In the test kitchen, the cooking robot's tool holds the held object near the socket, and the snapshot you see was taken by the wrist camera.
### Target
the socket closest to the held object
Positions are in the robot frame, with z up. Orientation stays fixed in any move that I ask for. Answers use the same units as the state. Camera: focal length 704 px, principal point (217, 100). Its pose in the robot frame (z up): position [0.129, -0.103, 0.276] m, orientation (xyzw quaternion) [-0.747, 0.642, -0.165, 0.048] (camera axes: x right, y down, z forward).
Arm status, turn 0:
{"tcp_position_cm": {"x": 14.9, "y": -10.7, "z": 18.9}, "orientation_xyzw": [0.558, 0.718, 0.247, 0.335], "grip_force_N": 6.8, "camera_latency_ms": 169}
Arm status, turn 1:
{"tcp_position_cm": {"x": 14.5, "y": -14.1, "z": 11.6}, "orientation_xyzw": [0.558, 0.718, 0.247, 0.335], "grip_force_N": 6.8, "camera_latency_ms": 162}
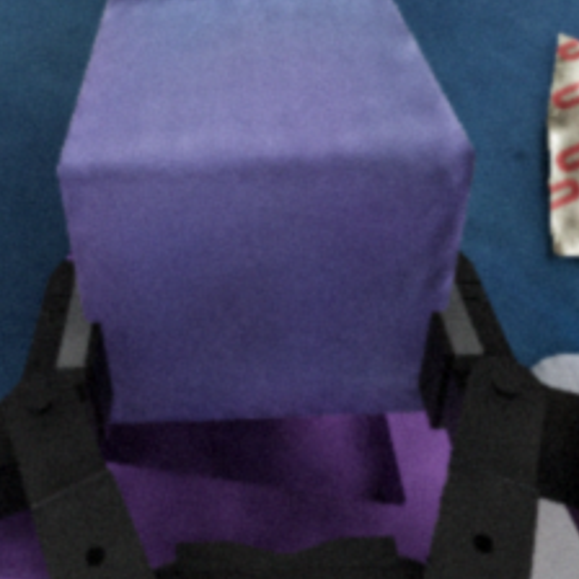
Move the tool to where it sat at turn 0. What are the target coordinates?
{"x": 14.9, "y": -10.7, "z": 18.9}
